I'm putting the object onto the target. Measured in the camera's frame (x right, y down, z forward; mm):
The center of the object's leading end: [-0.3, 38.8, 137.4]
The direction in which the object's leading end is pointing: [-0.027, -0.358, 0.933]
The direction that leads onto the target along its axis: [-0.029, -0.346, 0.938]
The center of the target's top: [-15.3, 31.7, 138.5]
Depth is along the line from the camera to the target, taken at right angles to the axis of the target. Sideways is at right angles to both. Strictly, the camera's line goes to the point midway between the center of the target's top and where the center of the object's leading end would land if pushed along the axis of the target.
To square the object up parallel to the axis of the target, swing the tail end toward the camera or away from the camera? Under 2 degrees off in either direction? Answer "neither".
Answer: neither
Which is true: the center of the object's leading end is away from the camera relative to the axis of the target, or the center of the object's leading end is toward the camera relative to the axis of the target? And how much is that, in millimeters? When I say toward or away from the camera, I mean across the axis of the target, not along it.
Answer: away, 5.5 mm
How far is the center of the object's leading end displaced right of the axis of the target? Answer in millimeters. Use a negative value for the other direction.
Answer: +15.2
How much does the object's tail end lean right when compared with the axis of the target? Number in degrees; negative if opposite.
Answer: 0
